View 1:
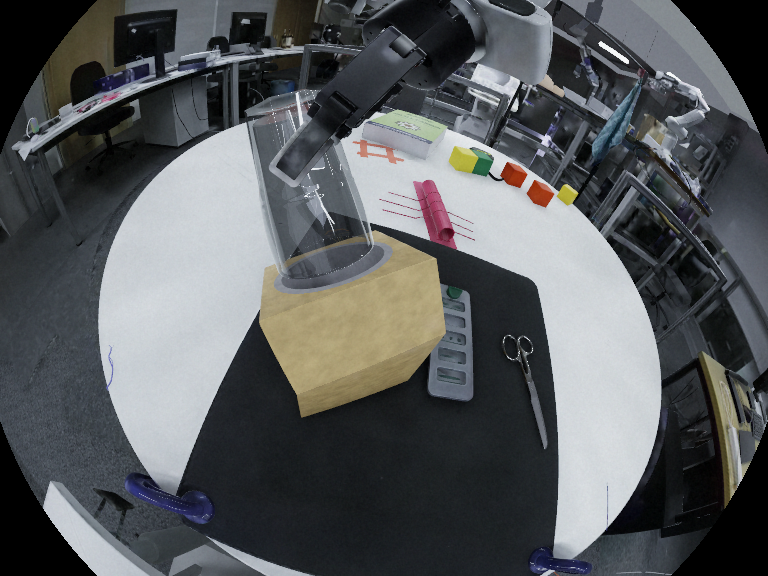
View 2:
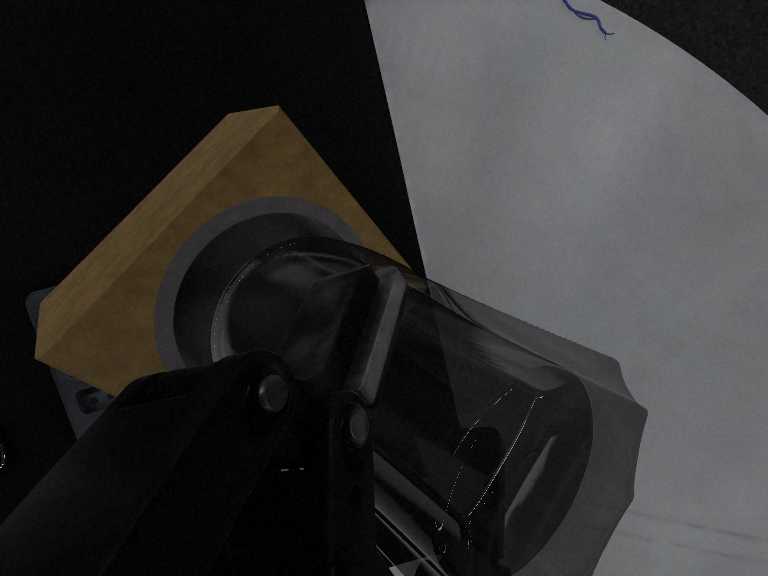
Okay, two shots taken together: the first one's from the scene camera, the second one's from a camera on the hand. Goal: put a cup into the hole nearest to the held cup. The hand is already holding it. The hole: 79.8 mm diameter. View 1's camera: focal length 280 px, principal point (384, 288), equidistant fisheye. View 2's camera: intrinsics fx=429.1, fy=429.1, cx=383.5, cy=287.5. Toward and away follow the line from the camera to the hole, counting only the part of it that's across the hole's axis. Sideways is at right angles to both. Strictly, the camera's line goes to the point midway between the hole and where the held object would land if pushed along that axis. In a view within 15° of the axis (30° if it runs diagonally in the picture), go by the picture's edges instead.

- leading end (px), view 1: (325, 254)
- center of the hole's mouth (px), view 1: (331, 263)
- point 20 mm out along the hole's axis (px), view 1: (324, 238)
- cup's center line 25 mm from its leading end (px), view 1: (316, 225)
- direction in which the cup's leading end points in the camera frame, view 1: [0.20, 0.85, 0.49]
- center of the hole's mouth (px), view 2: (280, 311)
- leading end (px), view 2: (308, 328)
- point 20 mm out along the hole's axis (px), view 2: (302, 328)
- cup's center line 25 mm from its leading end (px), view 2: (336, 348)
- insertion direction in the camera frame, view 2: [-0.59, -0.26, 0.77]
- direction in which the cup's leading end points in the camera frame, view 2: [-0.56, -0.21, 0.80]
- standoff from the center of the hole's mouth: 4.3 mm
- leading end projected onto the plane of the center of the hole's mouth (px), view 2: (303, 325)
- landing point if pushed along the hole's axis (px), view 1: (326, 259)
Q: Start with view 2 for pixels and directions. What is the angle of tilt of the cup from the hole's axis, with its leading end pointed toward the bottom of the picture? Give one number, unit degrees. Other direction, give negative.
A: 1.0
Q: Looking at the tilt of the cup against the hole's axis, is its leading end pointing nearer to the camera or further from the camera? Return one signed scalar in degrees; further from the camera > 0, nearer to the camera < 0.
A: 3.7
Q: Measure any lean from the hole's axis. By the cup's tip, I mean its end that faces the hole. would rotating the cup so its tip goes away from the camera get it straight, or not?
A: no
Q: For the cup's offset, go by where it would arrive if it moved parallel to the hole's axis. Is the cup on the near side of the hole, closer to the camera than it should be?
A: No
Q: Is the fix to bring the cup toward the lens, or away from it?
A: Toward the lens, 12.8 mm.
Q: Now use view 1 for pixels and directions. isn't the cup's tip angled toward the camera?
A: no
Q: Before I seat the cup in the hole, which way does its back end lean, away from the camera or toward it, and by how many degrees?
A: Toward the camera, by 3.8 degrees.
